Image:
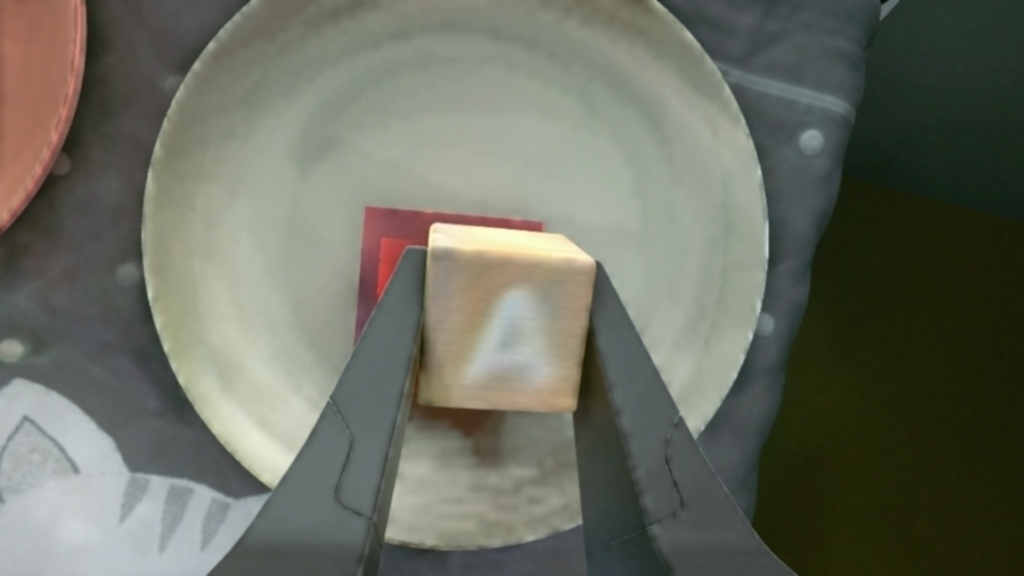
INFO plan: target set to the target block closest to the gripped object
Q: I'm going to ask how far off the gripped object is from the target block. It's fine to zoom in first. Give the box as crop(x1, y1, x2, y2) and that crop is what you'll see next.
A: crop(320, 100, 730, 510)
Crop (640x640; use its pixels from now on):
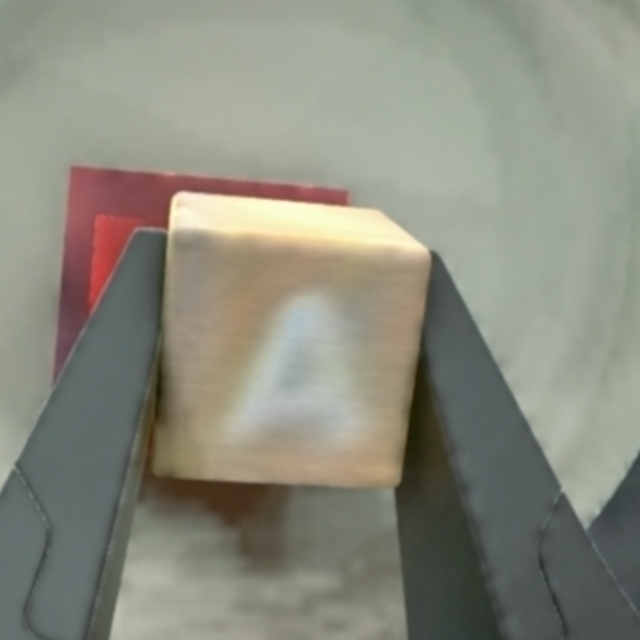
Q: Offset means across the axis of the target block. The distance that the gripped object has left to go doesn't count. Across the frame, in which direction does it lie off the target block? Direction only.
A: right
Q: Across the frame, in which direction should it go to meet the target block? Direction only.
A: left
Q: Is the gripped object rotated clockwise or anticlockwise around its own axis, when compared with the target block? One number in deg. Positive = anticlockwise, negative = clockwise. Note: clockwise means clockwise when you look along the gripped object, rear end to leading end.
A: 0
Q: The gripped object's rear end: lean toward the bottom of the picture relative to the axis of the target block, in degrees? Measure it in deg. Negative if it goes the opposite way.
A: 12
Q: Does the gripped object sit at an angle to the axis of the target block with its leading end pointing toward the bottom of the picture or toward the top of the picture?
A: Up
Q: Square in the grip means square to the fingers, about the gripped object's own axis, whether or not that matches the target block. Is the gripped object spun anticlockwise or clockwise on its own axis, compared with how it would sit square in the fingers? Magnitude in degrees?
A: Clockwise, 1 deg
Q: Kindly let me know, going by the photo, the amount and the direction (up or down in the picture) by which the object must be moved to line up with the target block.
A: Down, 3.6 mm
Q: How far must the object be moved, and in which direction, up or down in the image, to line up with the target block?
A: 3.6 mm down
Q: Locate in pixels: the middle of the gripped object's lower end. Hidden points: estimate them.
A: [269, 302]
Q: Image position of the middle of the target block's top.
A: [190, 325]
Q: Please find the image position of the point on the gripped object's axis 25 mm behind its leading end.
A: [287, 355]
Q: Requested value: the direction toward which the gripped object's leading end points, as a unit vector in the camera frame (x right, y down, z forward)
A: [-0.11, -0.24, 0.97]
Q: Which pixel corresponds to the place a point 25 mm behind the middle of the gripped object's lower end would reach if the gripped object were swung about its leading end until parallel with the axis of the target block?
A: [270, 311]
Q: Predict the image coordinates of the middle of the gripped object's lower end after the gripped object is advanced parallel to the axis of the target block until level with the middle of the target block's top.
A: [268, 301]
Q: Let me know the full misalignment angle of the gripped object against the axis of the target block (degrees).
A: 13 deg
